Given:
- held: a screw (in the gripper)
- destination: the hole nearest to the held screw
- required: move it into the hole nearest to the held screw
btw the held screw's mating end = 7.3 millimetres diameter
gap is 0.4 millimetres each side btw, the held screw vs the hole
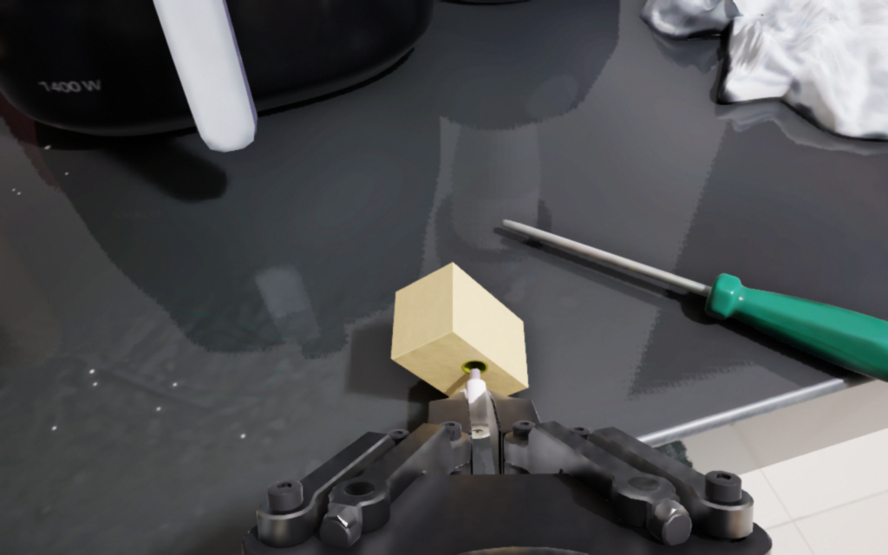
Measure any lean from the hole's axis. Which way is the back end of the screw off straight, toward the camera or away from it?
Away from the camera, by 4.9°.
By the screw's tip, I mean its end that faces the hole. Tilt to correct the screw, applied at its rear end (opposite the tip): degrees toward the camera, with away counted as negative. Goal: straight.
4.9°
